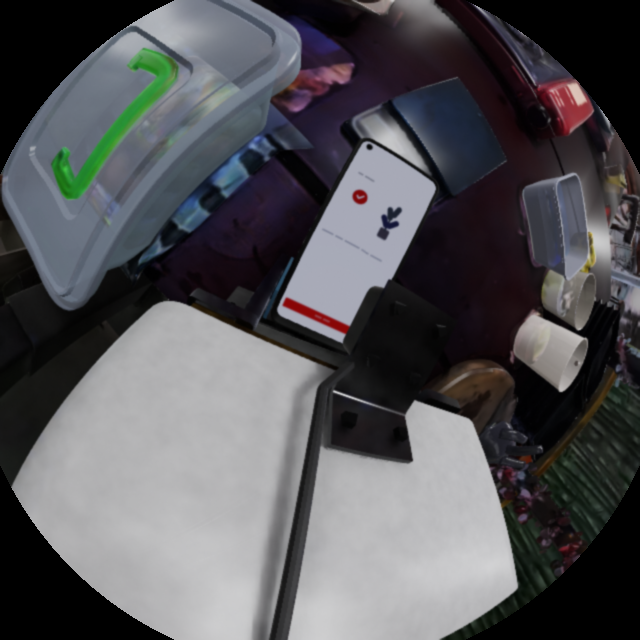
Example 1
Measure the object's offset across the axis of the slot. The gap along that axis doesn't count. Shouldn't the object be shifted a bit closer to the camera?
No

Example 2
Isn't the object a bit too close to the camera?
Yes

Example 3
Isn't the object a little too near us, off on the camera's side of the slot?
Yes

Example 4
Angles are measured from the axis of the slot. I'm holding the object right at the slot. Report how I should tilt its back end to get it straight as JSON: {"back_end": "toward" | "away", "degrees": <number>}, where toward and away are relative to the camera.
{"back_end": "toward", "degrees": 2}

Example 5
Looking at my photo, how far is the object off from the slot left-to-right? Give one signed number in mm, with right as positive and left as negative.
+19.5 mm

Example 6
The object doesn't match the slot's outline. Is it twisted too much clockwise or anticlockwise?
clockwise

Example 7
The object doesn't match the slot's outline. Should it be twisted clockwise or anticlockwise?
anticlockwise
